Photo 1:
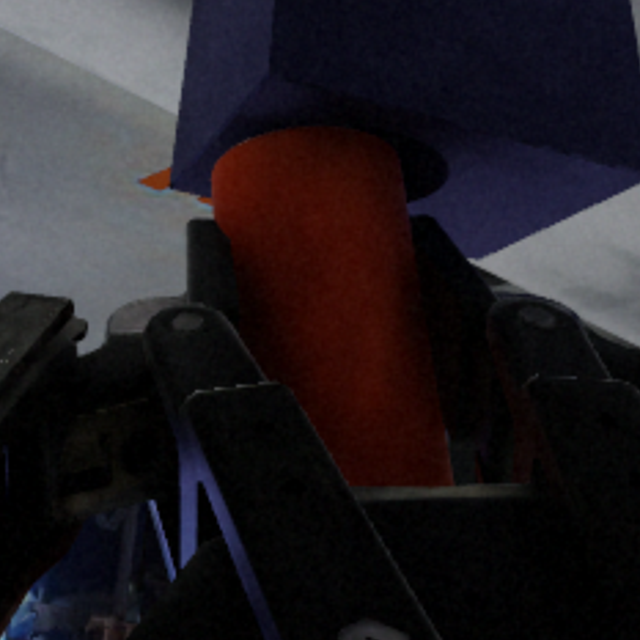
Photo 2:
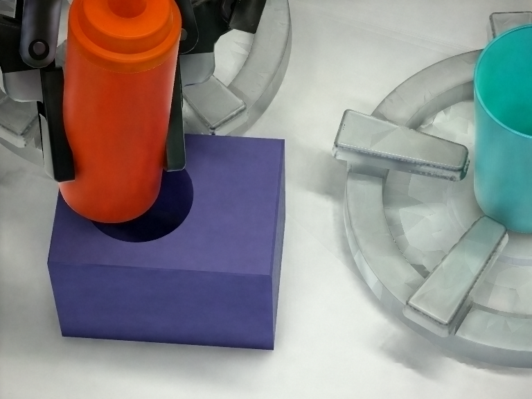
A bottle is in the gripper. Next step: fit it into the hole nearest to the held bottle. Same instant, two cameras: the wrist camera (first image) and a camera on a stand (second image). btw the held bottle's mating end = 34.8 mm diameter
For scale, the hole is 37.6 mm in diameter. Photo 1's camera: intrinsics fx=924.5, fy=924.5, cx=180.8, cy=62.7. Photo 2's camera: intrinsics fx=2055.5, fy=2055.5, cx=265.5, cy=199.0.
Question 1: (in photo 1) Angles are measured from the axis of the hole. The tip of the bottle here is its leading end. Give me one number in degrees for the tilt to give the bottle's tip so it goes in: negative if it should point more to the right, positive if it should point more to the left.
-8°
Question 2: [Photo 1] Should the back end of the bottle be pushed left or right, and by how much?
Left, 8°
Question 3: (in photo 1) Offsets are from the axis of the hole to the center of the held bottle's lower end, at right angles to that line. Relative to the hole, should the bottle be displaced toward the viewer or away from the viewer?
Away from the viewer
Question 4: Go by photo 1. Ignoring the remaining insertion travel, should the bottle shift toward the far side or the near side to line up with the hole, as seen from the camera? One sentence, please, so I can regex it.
It should shift toward the far side.
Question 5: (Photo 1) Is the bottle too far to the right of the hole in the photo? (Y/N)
N
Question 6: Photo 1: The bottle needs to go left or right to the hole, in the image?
Right
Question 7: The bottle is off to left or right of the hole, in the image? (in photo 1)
Left
